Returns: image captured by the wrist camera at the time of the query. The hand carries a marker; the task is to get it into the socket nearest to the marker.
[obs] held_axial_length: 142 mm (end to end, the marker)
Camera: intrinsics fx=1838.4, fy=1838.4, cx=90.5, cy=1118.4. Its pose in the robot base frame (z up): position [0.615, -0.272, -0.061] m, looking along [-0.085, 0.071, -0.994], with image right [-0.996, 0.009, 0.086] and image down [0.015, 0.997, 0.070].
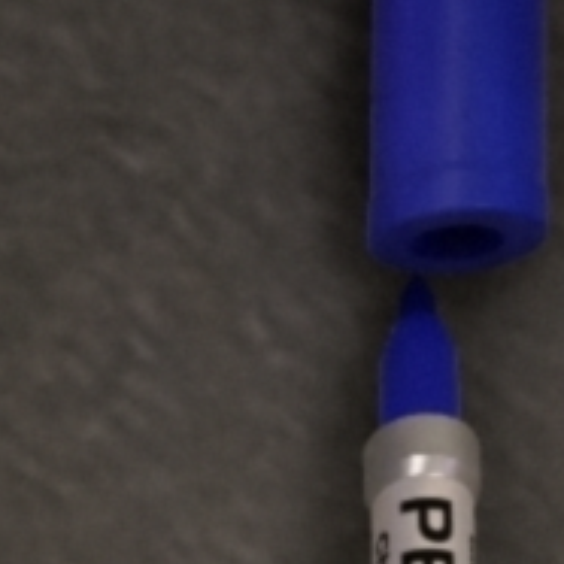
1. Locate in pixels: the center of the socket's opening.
[456, 243]
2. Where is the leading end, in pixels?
[416, 279]
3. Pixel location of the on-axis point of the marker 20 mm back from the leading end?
[419, 430]
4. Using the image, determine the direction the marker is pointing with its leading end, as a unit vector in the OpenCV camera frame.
[0.04, -0.95, 0.32]
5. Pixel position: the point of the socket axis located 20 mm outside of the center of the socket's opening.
[454, 435]
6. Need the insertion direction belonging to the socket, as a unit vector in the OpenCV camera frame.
[-0.01, -1.00, -0.10]
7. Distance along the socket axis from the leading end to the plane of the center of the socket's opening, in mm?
2 mm
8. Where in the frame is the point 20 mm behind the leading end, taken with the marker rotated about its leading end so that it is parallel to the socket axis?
[415, 466]
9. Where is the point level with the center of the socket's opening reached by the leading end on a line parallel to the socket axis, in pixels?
[417, 259]
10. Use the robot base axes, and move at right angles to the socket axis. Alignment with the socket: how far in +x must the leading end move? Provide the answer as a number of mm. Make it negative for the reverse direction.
-3
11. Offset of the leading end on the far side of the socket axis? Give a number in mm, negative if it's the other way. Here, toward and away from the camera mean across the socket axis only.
4
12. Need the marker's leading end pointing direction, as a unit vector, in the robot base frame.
[-0.08, -0.92, -0.38]
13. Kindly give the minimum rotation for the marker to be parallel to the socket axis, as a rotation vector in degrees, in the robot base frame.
[-24, 0, 5]
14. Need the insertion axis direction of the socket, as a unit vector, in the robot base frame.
[0.00, -1.00, 0.03]
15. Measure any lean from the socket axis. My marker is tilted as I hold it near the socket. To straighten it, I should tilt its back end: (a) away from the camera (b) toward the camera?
a
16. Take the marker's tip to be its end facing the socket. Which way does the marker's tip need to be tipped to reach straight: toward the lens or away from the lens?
Toward the lens, by 24.1°.
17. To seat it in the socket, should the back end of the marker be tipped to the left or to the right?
left
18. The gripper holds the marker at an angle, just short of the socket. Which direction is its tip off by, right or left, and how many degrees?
Left, 1.5 degrees
